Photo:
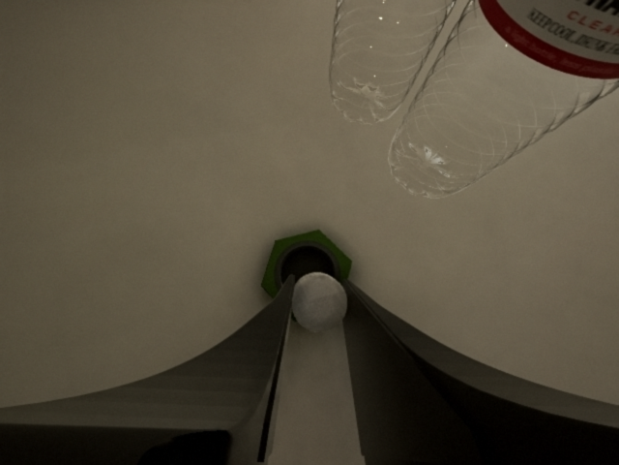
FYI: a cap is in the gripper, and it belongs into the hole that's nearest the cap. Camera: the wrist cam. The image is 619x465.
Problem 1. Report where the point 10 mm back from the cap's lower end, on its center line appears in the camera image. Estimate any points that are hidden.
(319, 302)
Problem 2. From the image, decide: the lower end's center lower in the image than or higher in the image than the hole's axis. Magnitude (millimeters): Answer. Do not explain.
Lower, 15 mm
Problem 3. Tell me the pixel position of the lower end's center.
(317, 298)
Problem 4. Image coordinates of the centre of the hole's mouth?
(307, 273)
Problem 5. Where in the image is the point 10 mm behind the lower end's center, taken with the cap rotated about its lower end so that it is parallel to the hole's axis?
(318, 298)
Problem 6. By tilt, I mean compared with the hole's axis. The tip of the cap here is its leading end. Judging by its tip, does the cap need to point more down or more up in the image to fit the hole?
down
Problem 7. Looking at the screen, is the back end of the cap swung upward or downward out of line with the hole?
downward
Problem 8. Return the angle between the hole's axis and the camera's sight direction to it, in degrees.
6°
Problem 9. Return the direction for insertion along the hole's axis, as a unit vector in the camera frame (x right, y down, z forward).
[-0.02, 0.27, 0.96]
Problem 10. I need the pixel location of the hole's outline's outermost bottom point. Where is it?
(307, 302)
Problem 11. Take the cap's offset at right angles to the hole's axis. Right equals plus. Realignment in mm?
-5 mm
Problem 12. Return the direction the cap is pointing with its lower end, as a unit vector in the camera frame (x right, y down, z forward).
[-0.07, 0.09, 0.99]
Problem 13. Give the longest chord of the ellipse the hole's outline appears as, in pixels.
57 px
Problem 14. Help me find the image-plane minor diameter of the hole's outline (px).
56 px
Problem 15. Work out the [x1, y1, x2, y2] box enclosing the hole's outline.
[279, 245, 335, 302]
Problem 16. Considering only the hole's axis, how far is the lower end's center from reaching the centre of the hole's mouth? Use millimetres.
Unclear when looking along the axis: probably 6 to 21 mm. A look from the side would help.
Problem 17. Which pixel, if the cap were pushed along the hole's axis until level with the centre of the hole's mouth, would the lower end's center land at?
(316, 298)
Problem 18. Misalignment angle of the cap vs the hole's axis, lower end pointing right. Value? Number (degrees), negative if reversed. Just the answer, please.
-3
